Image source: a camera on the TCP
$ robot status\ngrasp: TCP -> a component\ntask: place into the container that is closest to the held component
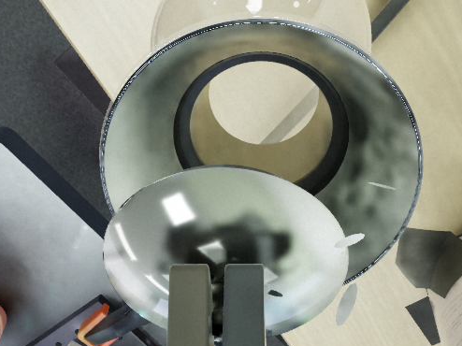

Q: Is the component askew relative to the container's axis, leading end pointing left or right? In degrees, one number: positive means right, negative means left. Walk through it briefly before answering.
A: Leading end at (224, 242)
20 mm back along its center line: (221, 313)
If it were straight, that would be at (217, 301)
The difference has a component of 4.5 px right
At about 5.21 px/mm, that's 4.5 / 5.21 = 0.9 mm
Its tail end leans asin(0.9 / 20) = 3° that way, so its leading end points left
=> -3
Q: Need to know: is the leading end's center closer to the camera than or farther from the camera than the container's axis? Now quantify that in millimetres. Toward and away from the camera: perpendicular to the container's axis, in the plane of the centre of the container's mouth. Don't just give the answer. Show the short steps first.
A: Leading end at (224, 242), container at (253, 180)
Gap along the axis ≈ 29.6 mm
Pushed straight in, it lands at (232, 177)
Its miss has a component of 0.6 px closer to the camera
Scale that way ≈ 3.43 px/mm
Offset = 0.6 / 3.43 = 0.2 mm
=> 0.2 mm closer
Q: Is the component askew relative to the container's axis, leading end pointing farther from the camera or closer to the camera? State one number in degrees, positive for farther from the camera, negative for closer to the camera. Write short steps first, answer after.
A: If it were straight, the component would be seen about 35° from end-on
It's seen about 44° from end-on
Its tail end leans 44 - 35 = 9° farther from the camera, so its leading end points closer to the camera
=> -9
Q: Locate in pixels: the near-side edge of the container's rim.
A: (269, 25)
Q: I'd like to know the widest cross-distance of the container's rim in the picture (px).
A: 309
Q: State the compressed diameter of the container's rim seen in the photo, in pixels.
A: 272
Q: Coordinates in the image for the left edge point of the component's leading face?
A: (124, 236)
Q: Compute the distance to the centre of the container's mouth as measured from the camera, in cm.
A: 16.0 cm
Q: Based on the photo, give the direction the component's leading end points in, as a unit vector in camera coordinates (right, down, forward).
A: [0.08, -0.67, 0.74]
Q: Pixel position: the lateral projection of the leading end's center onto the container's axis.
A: (249, 245)
